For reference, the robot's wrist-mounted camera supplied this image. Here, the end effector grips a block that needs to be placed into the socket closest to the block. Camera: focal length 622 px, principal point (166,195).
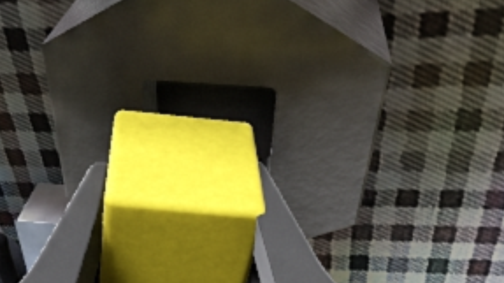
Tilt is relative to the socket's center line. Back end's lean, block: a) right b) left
a
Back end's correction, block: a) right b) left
b
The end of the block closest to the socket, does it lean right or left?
It leans left.
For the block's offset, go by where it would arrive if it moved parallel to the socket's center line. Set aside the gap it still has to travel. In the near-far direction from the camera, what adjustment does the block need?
Move it farther from the camera.
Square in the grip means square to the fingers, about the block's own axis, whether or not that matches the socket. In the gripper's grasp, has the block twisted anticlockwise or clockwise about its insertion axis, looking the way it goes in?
Clockwise
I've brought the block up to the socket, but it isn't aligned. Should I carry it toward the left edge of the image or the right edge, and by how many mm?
The right edge, 5.1 mm
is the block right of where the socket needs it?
no
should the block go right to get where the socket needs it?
yes
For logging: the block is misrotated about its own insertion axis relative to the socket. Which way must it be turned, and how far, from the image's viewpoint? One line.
counterclockwise 8 degrees
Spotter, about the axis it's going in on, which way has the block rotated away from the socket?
Clockwise
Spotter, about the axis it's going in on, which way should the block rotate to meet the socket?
Counterclockwise
